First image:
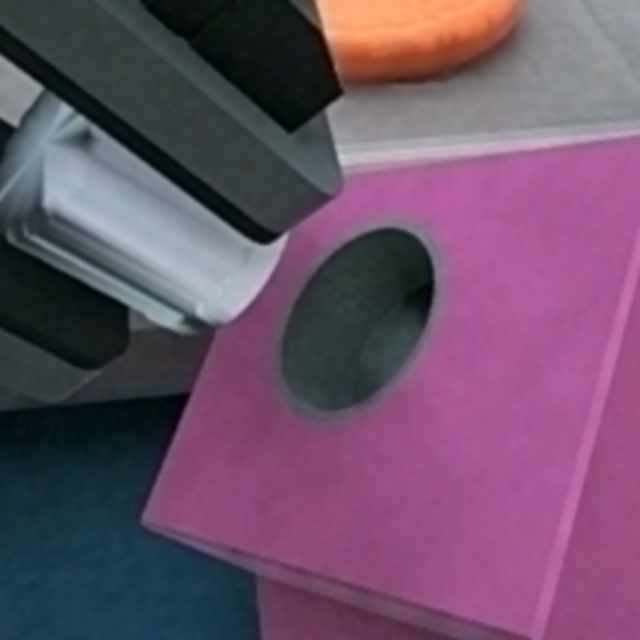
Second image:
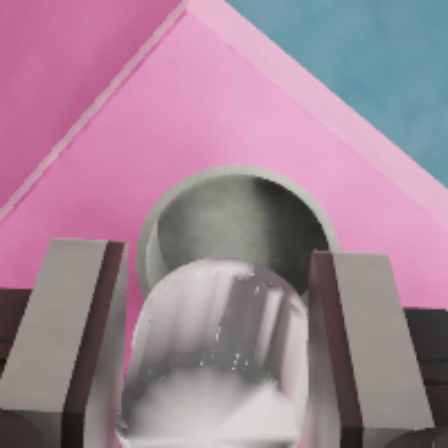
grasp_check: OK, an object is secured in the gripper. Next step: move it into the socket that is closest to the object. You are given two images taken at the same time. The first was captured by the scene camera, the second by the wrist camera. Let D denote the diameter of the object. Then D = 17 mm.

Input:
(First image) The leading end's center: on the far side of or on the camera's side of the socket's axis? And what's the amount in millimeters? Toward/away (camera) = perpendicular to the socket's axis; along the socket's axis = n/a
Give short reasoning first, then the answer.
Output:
The first image: leading end at [221, 242], socket at [353, 316]
The second image: leading end at [225, 342], socket at [238, 263]
Let g be the gap along the axis, d the offset away from the first image's camera, and s the offset downward in the first image
s ≈ 0.9 mm
In the first image it looks 12.8 mm out along the axis: 0.79 g + 0.62 d = 12.8
In the second image it looks 7.3 mm out along the axis: 0.34 g - 0.74 d + 0.59 s = 7.3
Solving: g = 17.2 mm, d = -1.3 mm
Answer: Camera's side, 1.3 mm
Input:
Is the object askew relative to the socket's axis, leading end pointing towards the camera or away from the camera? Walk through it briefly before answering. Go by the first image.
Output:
If it were straight, the object would be seen about 60° from end-on
It's seen about 58° from end-on
Its tail end leans 60 - 58 = 2° towards the camera, so its leading end points away from the camera
Answer: Away
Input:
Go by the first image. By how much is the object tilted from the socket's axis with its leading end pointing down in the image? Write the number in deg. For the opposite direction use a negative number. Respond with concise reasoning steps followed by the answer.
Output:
Leading end at [221, 242]
10 mm back along its center line: [128, 189]
If it were straight, that would be at [130, 182]
The difference has a component of 6.7 px down in the image
At about 12.6 px/mm, that's 6.7 / 12.6 = 0.5 mm
Its tail end leans asin(0.5 / 10) = 3° that way, so its leading end points up in the image
Answer: -3
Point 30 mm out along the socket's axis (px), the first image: [103, 152]
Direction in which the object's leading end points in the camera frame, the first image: [0.70, 0.41, 0.59]
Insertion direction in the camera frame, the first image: [0.69, 0.47, 0.55]
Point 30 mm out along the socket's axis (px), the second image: [217, 381]
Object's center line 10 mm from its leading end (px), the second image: [215, 392]
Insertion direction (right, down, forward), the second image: [0.06, -0.13, 0.99]
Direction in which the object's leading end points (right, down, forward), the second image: [0.09, -0.20, 0.98]
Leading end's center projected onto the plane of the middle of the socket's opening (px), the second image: [237, 278]
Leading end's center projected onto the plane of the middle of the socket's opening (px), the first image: [356, 329]
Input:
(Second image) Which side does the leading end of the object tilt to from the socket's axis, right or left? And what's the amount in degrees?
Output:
Right, 1°
